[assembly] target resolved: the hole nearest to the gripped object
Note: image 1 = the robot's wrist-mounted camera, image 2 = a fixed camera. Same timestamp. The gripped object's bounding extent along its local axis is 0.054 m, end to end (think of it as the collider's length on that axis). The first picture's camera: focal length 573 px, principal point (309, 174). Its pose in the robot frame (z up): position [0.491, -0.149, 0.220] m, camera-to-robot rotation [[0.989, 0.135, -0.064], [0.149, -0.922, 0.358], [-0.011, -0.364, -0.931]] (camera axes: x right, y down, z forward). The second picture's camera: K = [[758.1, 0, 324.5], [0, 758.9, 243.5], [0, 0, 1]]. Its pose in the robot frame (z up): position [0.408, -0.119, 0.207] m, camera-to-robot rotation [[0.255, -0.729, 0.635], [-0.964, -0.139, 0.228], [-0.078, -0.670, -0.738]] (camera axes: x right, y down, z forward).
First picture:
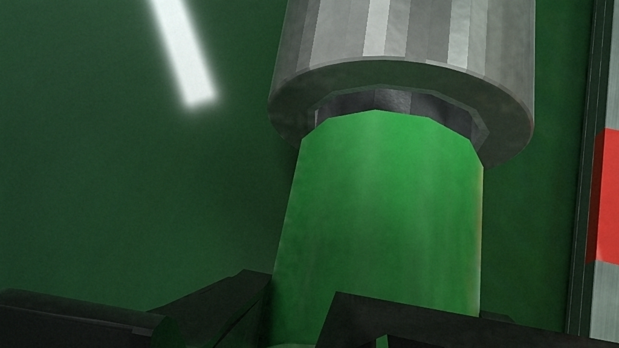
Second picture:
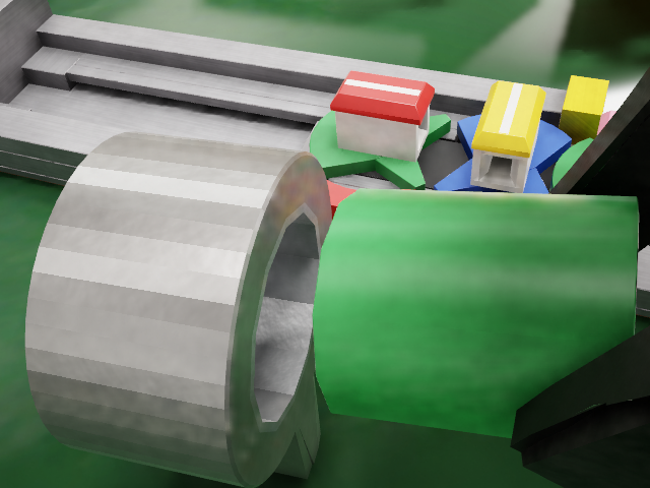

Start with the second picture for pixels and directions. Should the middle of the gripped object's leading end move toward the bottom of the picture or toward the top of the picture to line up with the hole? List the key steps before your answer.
Leading end at (353, 302), hole at (290, 318)
Gap along the axis ≈ 15.8 mm
Pushed straight in, it lands at (281, 290)
Its miss has a component of 25.6 px toward the top of the picture
Scale that way ≈ 4.55 px/mm
Offset = 25.6 / 4.55 = 5.6 mm
Answer: Down

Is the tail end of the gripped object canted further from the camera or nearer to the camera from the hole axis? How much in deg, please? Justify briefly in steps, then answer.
If it were straight, the gripped object would be seen about 80° from end-on
It's seen about 72° from end-on
Its tail end leans 80 - 72 = 8° nearer to the camera, so its leading end points further from the camera
Answer: Nearer, 8°

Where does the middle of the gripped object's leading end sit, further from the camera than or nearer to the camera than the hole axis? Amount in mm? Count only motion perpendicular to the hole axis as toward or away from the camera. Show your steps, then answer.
The second picture: leading end at (353, 302), hole at (290, 318)
The first picture: leading end at (388, 164), hole at (394, 131)
Let g be the gap along the axis, d the offset away from the second picture's camera, and s the offset downward in the second picture
s ≈ -5.6 mm
In the second picture it looks 12.5 mm out along the axis: 0.97 g + 0.26 d = 12.5
In the first picture it looks -0.7 mm across the axis (right is positive): 0.51 d - 0.86 s = -0.7
Solving: g = 15.8 mm, d = -10.8 mm
Answer: Nearer, 10.8 mm

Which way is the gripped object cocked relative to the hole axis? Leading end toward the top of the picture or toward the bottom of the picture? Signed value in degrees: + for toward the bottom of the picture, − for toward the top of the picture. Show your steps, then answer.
Leading end at (353, 302)
50 mm back along its center line: (607, 323)
If it were straight, that would be at (602, 342)
The difference has a component of 18.1 px toward the top of the picture
At about 5.26 px/mm, that's 18.1 / 5.26 = 3.4 mm
Its tail end leans asin(3.4 / 50) = 4° that way, so its leading end points toward the bottom of the picture
Answer: 4

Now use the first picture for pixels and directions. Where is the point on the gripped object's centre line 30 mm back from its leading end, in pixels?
(375, 271)

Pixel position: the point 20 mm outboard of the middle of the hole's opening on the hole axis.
(387, 195)

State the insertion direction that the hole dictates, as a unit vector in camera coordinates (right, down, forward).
[0.15, -0.92, 0.36]

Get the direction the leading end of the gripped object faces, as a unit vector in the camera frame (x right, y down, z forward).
[0.17, -0.85, 0.49]

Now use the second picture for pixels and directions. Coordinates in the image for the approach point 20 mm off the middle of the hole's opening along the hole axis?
(376, 332)

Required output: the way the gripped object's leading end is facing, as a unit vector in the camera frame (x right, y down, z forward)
[-0.93, -0.05, 0.35]

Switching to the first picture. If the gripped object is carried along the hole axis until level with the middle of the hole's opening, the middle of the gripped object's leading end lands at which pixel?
(394, 111)

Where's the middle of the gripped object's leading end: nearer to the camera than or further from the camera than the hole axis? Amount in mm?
Nearer, 12.1 mm

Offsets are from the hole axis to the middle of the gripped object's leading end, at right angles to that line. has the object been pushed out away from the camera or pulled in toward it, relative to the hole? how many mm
pulled in toward the camera, 12.1 mm
